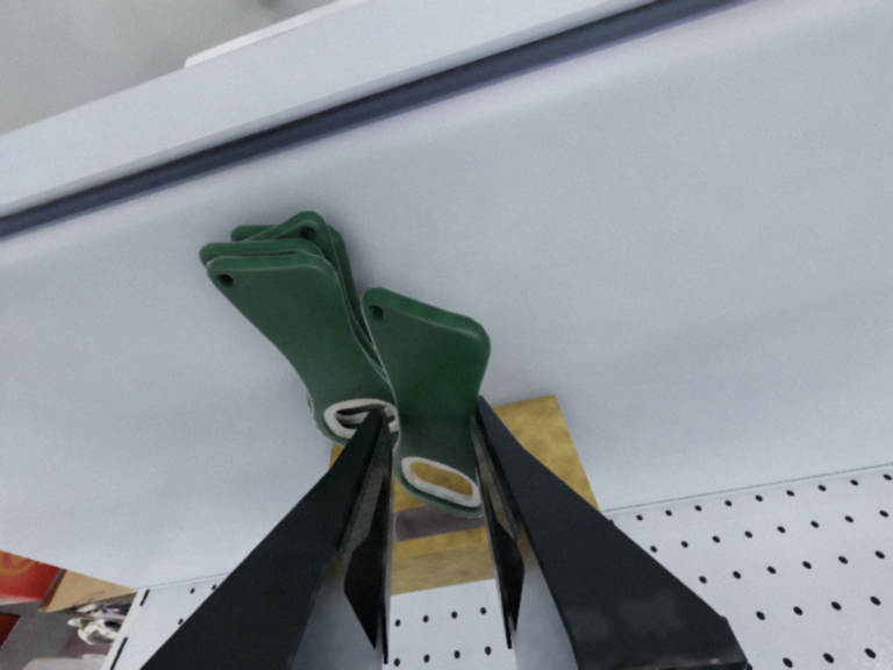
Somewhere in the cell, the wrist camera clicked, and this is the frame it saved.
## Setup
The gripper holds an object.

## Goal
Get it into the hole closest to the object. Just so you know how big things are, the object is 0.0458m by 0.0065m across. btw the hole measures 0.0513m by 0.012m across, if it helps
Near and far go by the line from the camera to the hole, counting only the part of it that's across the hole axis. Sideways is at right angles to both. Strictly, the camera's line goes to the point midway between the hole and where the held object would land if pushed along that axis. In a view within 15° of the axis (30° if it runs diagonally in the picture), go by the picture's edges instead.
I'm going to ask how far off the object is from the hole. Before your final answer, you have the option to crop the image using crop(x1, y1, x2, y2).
crop(190, 250, 530, 590)
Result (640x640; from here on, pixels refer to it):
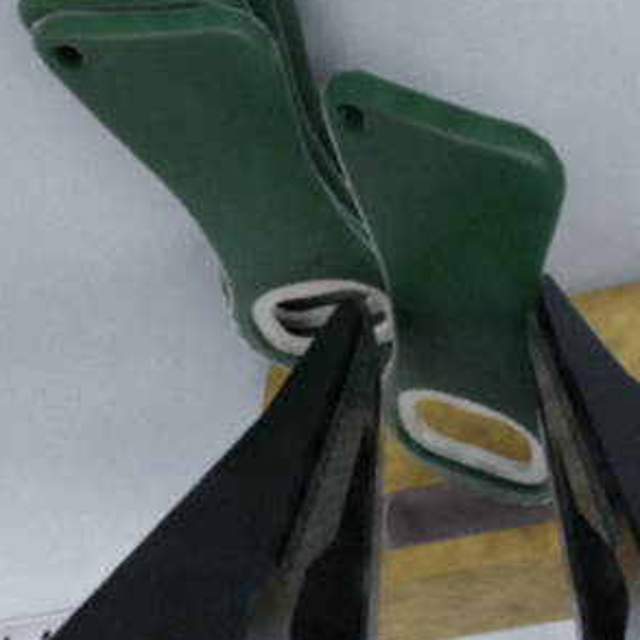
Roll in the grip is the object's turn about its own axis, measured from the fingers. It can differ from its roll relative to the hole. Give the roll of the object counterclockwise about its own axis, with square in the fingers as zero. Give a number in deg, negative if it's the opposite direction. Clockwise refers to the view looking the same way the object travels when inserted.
-25
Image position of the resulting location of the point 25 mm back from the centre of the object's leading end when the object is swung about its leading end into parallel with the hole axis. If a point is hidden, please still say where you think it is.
(453, 439)
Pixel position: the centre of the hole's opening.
(487, 502)
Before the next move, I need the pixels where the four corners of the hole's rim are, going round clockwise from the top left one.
(386, 495), (587, 458), (597, 509), (385, 548)
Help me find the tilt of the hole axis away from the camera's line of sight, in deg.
24°
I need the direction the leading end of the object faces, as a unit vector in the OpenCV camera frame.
[0.07, 0.79, 0.61]
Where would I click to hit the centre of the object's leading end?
(480, 486)
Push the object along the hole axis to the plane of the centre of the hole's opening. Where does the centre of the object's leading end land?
(487, 499)
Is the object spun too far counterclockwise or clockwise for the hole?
Clockwise
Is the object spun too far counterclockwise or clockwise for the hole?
Clockwise
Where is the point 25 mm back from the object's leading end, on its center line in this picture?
(472, 428)
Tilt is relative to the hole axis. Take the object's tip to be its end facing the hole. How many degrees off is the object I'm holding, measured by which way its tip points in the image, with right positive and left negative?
-11°
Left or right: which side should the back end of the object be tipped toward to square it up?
Left
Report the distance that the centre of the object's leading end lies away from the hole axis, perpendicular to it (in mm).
0.7 mm
